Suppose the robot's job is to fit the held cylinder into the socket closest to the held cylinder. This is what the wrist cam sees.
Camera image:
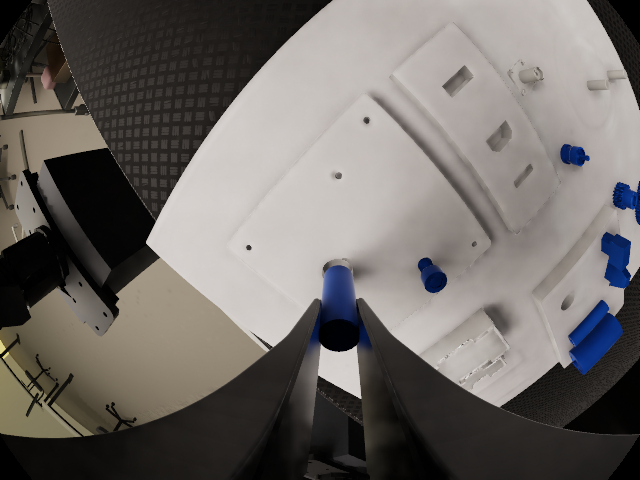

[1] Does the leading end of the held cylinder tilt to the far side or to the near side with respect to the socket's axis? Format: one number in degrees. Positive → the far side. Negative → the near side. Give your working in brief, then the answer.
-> Leading end at (338, 278)
30 mm back along its center line: (339, 309)
If it were straight, that would be at (338, 313)
The difference has a component of 3.9 px to the near side
At about 1.82 px/mm, that's 3.9 / 1.82 = 2.1 mm
Its tail end leans asin(2.1 / 30) = 4° that way, so its leading end points to the far side
Answer: 4
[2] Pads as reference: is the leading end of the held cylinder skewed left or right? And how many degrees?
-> 0°
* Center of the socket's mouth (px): (337, 273)
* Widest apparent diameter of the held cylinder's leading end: 30 px
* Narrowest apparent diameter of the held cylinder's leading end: 26 px
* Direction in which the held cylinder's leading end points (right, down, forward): [0.06, -0.31, 0.95]
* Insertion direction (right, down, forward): [0.06, -0.37, 0.93]
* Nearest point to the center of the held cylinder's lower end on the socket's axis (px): (337, 277)
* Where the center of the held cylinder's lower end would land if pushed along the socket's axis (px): (338, 273)
